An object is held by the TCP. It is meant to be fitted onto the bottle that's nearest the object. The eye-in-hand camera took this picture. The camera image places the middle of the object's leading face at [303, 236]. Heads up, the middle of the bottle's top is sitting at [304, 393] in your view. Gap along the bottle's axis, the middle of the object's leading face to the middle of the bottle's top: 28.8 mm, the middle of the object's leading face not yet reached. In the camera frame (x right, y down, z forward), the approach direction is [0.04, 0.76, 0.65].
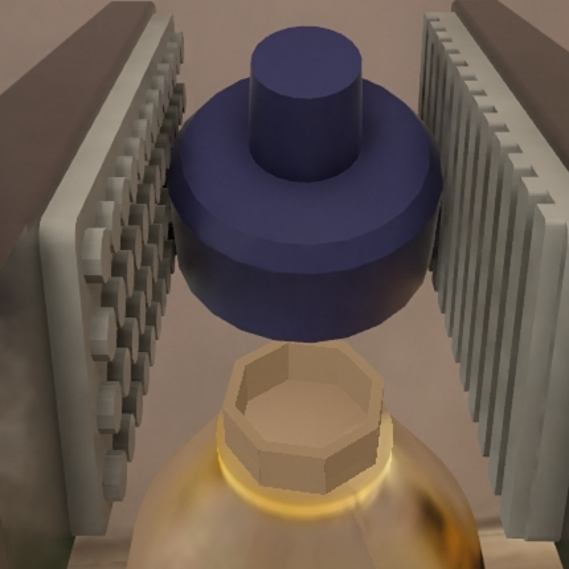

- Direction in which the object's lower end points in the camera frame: [0.03, 0.64, 0.77]
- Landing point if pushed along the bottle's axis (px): [303, 426]

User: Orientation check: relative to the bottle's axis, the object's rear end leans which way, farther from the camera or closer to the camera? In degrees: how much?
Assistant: 9.7 degrees closer

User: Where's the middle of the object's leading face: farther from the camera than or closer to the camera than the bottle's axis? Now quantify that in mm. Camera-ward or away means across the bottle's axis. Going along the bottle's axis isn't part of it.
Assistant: 5.1 mm closer

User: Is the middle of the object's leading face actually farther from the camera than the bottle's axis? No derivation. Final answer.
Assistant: No
